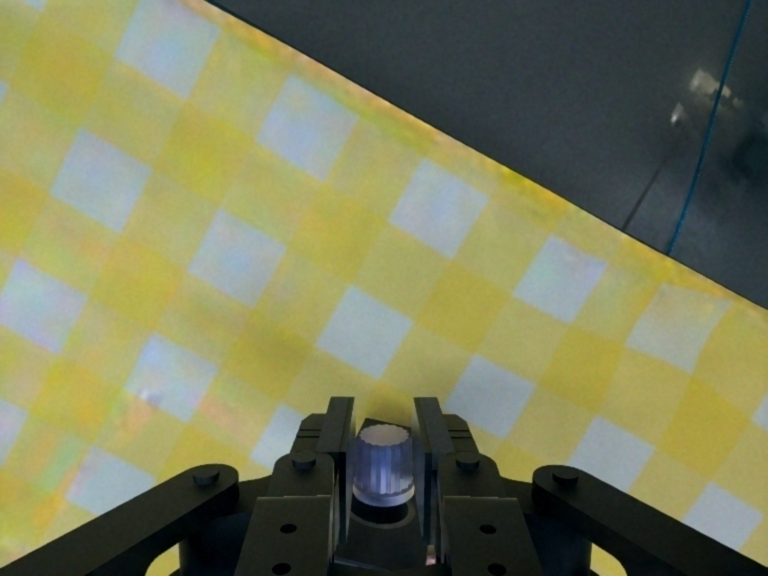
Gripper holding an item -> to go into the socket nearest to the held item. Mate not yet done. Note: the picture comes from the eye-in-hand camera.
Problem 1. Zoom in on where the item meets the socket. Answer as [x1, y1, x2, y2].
[290, 380, 480, 570]
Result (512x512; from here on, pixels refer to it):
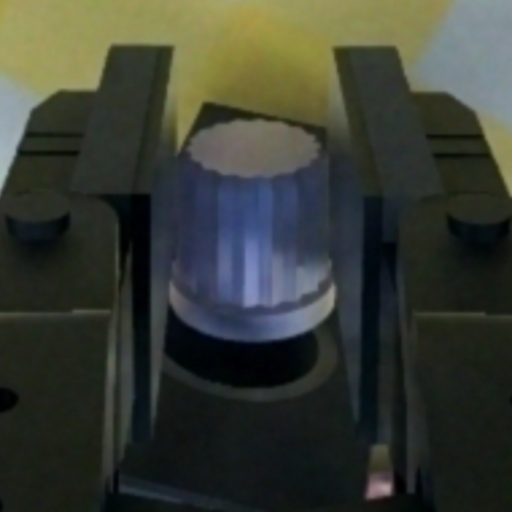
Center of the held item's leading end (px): (252, 294)
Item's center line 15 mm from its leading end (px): (253, 159)
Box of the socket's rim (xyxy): [152, 290, 319, 388]
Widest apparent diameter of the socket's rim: 169 px
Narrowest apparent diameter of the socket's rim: 94 px
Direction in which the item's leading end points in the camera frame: [-0.01, 0.98, 0.18]
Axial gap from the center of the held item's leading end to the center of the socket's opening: 6.7 mm
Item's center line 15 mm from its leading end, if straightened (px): (276, 161)
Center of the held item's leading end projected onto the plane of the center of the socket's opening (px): (241, 353)
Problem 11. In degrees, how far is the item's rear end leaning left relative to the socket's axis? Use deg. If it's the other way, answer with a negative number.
9
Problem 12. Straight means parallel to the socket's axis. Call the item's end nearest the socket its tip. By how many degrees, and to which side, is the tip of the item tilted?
9° to the right
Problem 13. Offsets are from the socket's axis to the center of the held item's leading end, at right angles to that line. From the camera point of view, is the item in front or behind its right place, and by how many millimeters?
In front, 2.8 mm
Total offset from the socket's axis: 3.0 mm
